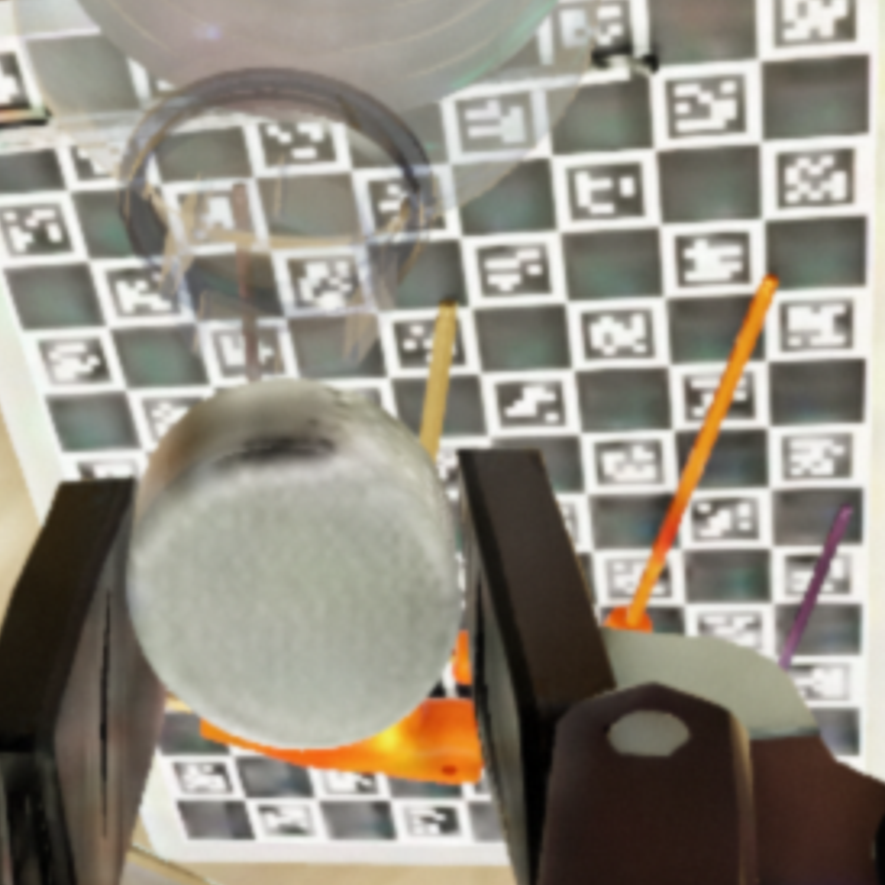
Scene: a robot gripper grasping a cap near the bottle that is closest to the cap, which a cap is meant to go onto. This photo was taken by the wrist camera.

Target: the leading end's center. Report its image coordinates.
(294, 528)
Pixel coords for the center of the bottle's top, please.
(277, 300)
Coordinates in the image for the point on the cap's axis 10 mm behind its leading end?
(289, 590)
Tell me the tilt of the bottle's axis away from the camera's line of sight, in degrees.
43 degrees
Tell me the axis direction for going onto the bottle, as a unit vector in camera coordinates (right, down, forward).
[0.13, -0.60, 0.79]
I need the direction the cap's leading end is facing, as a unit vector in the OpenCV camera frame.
[0.12, -0.27, 0.96]
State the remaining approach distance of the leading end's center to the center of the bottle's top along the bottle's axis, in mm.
24.2 mm
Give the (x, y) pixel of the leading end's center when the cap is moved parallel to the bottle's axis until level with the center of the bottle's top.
(310, 321)
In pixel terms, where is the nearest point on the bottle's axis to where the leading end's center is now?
(257, 506)
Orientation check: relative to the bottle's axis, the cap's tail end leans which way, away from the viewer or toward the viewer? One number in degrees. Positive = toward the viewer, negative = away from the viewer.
21
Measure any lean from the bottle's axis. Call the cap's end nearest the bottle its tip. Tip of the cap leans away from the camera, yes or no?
Yes
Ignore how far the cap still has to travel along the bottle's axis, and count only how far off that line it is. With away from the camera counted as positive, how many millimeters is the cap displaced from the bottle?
2.2 mm
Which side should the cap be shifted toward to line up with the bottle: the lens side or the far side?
the lens side
